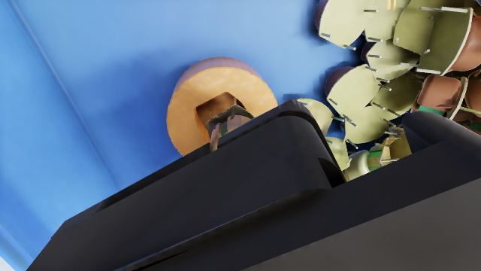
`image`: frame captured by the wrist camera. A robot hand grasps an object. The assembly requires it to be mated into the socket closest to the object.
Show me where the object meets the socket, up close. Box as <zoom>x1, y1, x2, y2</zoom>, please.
<zoom>170, 70, 310, 210</zoom>
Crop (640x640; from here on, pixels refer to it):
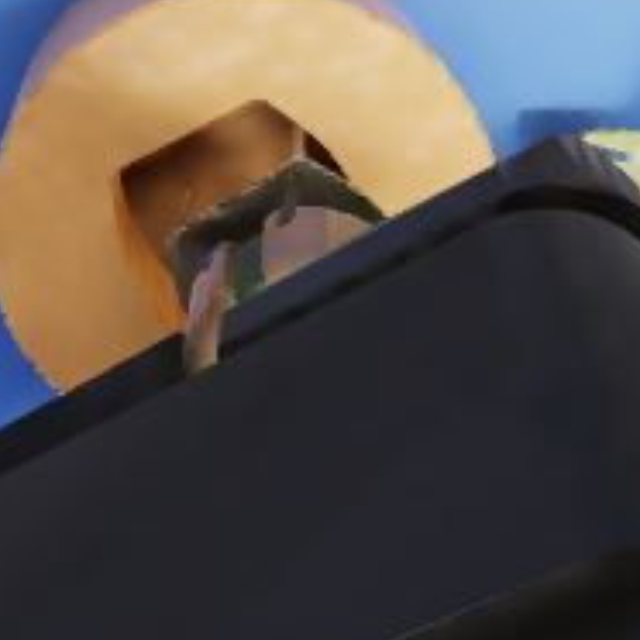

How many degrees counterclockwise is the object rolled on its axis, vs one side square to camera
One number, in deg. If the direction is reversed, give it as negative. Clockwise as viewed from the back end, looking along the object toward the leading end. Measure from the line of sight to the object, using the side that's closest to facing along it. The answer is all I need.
32

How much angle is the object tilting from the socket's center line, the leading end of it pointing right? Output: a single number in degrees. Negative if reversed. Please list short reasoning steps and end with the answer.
Leading end at (306, 248)
10 mm back along its center line: (306, 286)
If it were straight, that would be at (315, 283)
The difference has a component of 9.1 px left
At about 8.37 px/mm, that's 9.1 / 8.37 = 1.1 mm
Its back end leans asin(1.1 / 10) = 6° that way, so its leading end points right
Final answer: 6

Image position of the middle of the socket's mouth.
(250, 247)

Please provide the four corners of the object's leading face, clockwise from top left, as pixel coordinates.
(184, 192), (300, 122), (421, 301), (311, 360)

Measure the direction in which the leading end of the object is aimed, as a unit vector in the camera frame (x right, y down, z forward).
[-0.02, -0.50, 0.87]

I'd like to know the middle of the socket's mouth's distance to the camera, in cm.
15.1 cm

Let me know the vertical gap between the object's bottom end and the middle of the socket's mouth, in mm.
1.4 mm

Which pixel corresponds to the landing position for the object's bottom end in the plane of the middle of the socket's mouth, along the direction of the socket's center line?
(304, 243)

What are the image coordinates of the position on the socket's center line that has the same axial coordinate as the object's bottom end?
(251, 252)
